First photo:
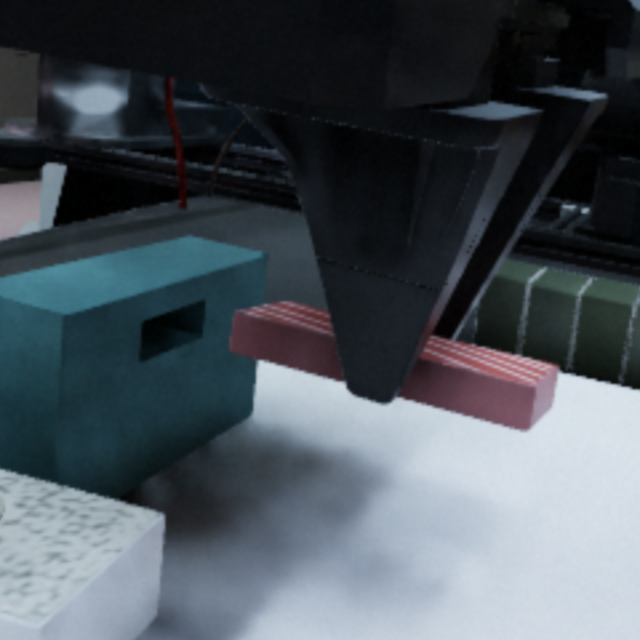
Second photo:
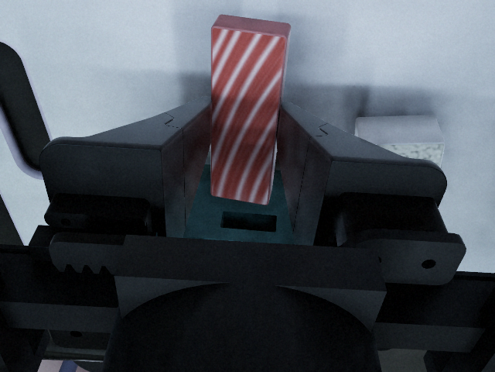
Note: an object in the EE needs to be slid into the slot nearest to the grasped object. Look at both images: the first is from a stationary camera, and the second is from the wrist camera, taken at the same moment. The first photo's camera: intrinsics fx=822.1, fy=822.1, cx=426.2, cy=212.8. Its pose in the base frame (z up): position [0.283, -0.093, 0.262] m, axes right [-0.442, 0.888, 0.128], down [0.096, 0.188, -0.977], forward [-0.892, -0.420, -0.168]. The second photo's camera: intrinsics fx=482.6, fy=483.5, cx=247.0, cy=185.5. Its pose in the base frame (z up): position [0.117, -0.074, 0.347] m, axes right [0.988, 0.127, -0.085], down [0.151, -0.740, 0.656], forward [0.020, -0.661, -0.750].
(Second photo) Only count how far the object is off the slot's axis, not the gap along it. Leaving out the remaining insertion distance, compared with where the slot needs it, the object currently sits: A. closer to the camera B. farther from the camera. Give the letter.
A
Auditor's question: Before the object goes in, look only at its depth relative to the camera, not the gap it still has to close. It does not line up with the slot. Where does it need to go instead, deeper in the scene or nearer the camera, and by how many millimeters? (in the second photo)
Deeper in the scene, 5.5 mm
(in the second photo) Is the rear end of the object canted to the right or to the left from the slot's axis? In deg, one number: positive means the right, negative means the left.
1
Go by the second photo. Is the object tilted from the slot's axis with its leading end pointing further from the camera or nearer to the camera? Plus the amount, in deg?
Further, 1°
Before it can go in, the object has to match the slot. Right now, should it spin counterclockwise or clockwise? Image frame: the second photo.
counterclockwise
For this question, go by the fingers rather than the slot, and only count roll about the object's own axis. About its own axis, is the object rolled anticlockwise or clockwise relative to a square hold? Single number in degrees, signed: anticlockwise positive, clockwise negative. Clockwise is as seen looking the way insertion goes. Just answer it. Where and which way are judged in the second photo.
-10
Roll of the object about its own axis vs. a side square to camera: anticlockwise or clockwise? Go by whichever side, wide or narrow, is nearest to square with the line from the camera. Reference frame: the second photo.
Clockwise
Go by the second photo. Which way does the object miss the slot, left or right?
left
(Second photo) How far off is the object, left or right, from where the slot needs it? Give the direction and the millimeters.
3.8 mm left
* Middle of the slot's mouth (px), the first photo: (174, 329)
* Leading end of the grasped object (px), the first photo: (257, 324)
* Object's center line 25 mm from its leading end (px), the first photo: (344, 346)
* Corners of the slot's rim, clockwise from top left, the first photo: (142, 321), (205, 299), (202, 336), (138, 363)
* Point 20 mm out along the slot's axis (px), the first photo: (239, 347)
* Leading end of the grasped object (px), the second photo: (241, 193)
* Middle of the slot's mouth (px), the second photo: (248, 221)
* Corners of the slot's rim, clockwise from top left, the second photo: (222, 211), (276, 215), (275, 232), (220, 227)
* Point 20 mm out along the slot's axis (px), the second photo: (250, 189)
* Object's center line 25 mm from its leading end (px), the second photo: (244, 147)
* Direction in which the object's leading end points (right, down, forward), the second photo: [-0.05, 0.74, 0.67]
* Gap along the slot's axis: 2.25 cm
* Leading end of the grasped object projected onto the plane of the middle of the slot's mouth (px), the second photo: (240, 229)
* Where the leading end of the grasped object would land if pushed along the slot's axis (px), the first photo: (184, 305)
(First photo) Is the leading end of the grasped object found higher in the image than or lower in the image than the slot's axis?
Higher
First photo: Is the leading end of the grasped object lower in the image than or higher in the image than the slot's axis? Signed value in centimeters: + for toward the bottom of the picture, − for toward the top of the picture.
-0.66
